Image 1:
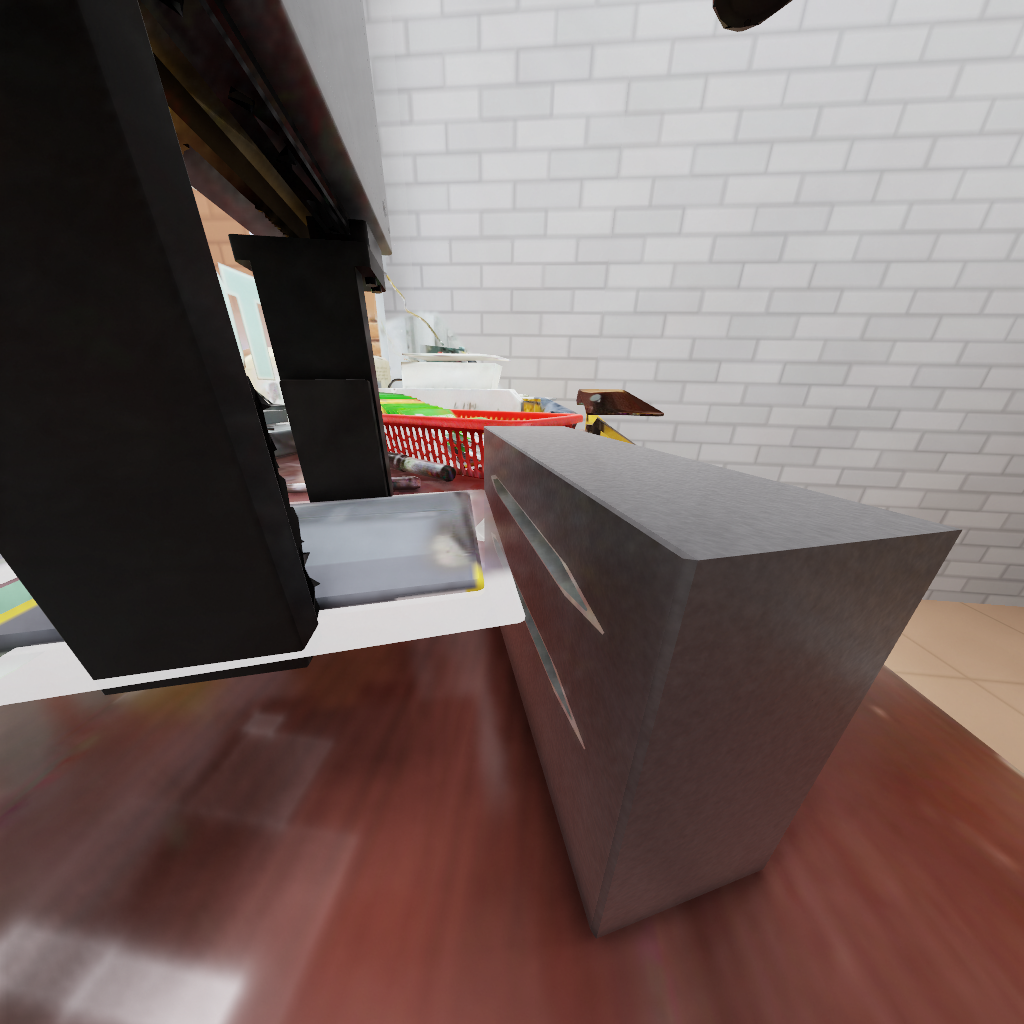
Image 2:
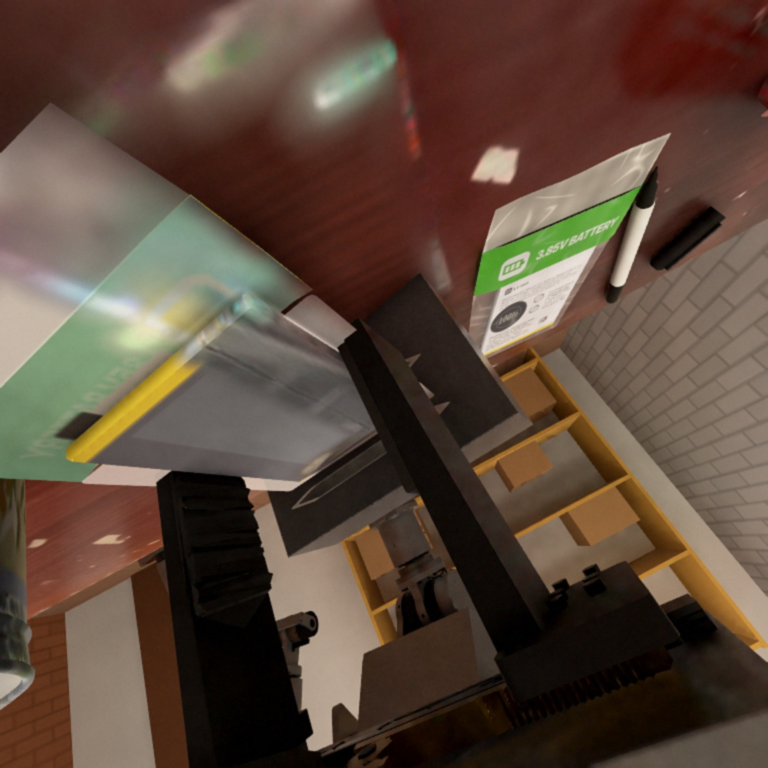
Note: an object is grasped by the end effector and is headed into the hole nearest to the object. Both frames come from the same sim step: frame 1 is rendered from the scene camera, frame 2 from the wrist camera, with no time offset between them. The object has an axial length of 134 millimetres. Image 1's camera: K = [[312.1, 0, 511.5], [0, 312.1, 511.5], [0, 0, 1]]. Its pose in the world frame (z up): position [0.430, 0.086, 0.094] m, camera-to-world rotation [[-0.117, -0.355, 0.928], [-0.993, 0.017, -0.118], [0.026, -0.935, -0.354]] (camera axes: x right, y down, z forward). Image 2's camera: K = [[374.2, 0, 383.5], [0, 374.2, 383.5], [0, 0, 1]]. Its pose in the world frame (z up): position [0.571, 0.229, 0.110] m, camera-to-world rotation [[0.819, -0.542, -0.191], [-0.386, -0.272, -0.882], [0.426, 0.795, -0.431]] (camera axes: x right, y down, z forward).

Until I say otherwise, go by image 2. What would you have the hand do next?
Swing the object's rear end 4.7 deg toward the bottom of the picture, pivoting on its leading end. Shift the object 5.9 mm toward the bottom of the picture and 0.6 mm to the far side. Then guide it straight in.
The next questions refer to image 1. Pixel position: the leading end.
x=498, y=527
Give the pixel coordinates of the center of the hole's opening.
x=520, y=517
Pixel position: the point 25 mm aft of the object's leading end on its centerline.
x=412, y=537
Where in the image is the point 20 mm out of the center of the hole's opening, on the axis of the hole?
x=449, y=522
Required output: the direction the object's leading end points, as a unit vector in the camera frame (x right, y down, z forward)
[0.98, -0.11, 0.16]
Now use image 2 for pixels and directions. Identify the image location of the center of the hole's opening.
x=364, y=459
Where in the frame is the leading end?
x=360, y=445
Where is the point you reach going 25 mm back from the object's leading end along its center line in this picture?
x=326, y=436
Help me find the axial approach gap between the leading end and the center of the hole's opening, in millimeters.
5.4 mm
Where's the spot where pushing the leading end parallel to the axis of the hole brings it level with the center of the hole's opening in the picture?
x=366, y=446
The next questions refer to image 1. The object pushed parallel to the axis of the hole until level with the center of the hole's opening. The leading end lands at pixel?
x=516, y=526
